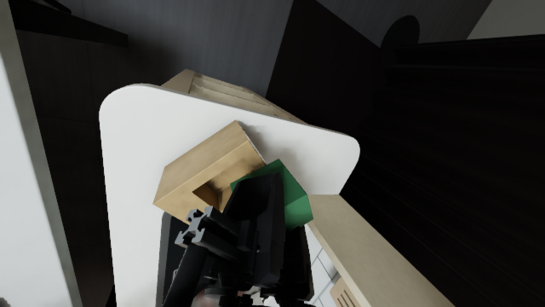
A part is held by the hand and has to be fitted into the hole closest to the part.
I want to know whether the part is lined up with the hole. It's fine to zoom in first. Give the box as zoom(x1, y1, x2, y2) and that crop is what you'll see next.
zoom(150, 80, 330, 260)
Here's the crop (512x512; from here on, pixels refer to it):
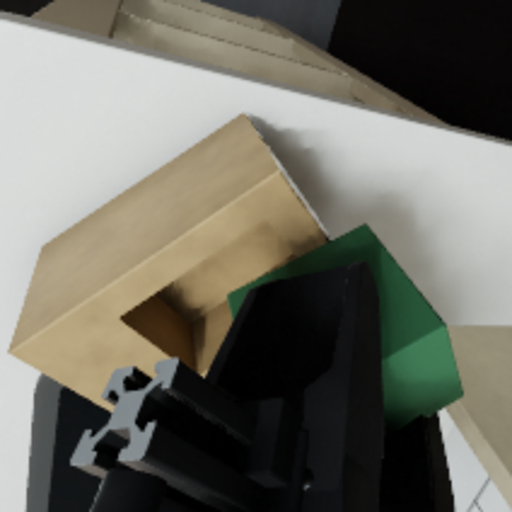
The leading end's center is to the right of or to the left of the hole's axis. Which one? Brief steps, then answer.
Leading end at (314,291), hole at (228,302)
Gap along the axis ≈ 10.4 mm
Pushed straight in, it lands at (302,268)
Its miss has a component of 81.4 px to the right
Scale that way ≈ 3.74 px/mm
Offset = 81.4 / 3.74 = 21.8 mm
Answer: right
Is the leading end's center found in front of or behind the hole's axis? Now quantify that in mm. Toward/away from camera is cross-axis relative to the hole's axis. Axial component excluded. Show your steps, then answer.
Leading end at (314,291), hole at (228,302)
Gap along the axis ≈ 10.4 mm
Pushed straight in, it lands at (302,268)
Its miss has a component of 5.0 px toward the viewer
Scale that way ≈ 2.82 px/mm
Offset = 5.0 / 2.82 = 1.8 mm
Answer: in front, 1.8 mm
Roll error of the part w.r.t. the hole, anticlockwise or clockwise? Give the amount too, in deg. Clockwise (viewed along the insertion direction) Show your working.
Across its leading end, its midline runs from (247,326) to (378,257)
Matched to the hole, that would run from (253,333) to (374,249)
So it's rolled about 9° clockwise
Answer: clockwise, 9°
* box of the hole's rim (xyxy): [117, 218, 322, 377]
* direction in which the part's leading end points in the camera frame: [-0.37, -0.48, 0.80]
